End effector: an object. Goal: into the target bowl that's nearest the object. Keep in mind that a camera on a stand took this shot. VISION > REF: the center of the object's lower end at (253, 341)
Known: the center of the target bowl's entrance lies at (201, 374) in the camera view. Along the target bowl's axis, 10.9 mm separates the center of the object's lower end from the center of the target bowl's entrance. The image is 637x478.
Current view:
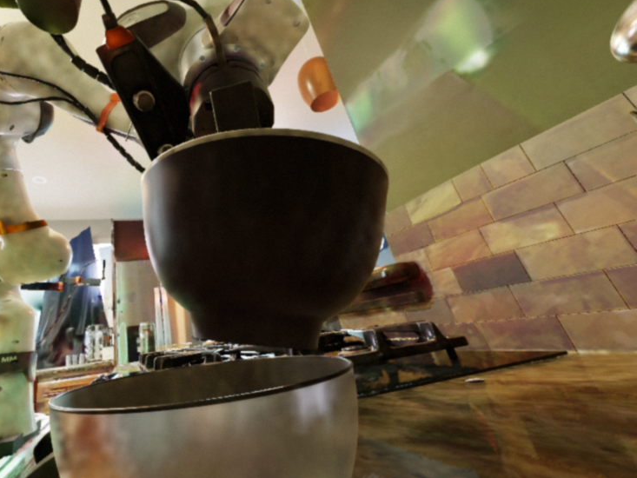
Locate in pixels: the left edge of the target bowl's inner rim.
(70, 390)
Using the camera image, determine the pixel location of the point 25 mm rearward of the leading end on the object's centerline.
(253, 283)
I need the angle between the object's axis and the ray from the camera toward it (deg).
87
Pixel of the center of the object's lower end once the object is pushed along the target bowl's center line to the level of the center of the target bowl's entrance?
(258, 369)
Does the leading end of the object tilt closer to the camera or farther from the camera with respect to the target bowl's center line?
Farther
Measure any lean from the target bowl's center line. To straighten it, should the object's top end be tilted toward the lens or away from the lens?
Away from the lens, 3 degrees.
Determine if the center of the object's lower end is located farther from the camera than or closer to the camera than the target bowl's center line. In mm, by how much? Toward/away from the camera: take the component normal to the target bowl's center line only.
Hard to tell from this view: somewhere between 13 mm closer and 1 mm farther. I'd look again from closer, or from another side.
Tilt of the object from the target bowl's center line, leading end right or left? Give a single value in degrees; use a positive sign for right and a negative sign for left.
-11
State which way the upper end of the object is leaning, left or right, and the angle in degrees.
Right, 11 degrees
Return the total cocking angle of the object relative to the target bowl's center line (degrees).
12
